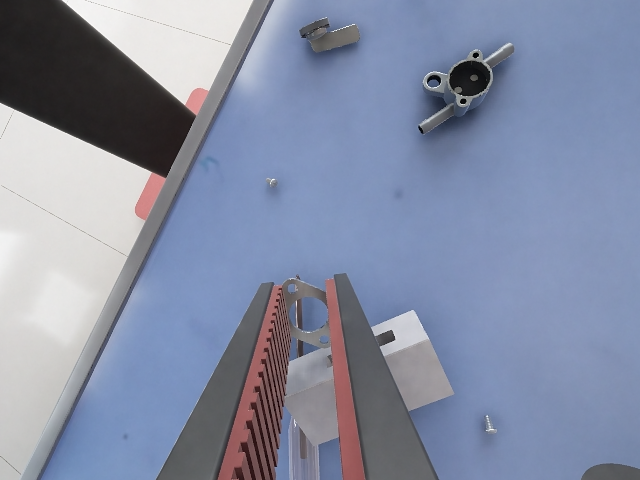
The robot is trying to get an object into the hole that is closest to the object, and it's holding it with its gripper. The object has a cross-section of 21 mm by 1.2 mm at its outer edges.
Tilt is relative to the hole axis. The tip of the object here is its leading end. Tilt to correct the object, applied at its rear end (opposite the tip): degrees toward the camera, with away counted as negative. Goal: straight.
3°

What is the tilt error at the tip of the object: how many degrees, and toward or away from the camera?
3° toward the camera

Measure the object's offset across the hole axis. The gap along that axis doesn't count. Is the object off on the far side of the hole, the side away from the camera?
Yes

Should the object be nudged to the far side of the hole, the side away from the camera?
No

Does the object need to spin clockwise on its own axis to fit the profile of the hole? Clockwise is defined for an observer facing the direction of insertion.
yes

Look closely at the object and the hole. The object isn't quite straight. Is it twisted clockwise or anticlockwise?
anticlockwise

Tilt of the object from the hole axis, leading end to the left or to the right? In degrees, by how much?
right, 1°
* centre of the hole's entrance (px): x=359, y=348
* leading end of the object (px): x=329, y=346
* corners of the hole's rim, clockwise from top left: x=326, y=356, x=392, y=329, x=396, y=340, x=326, y=368
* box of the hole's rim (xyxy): [326, 329, 396, 368]
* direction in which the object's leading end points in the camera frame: [0.48, 0.84, 0.25]
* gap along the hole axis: 3 mm
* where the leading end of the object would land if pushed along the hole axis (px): x=332, y=352
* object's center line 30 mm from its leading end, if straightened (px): x=289, y=280
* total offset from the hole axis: 11 mm
